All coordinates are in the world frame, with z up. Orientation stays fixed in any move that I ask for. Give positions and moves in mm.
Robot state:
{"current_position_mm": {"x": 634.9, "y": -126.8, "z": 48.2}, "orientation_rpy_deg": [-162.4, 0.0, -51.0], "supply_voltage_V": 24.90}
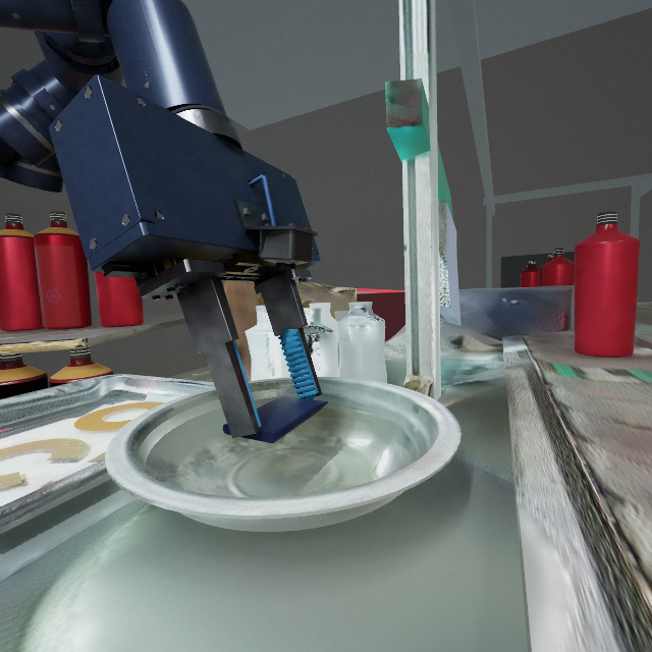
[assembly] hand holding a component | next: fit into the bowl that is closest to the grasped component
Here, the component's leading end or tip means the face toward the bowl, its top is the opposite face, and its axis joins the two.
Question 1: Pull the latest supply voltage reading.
24.90 V

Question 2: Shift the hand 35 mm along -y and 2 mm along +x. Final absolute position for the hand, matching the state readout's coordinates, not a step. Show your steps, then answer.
Now at {"x": 634.9, "y": -126.8, "z": 48.2}
Move by {"x": 2.0, "y": -35.0, "z": 0.0}
x: 634.9 + 2.0 = 636.9
y: -126.8 - 35.0 = -161.8
z: 48.2 + 0.0 = 48.2
Answer: {"x": 636.9, "y": -161.8, "z": 48.2}
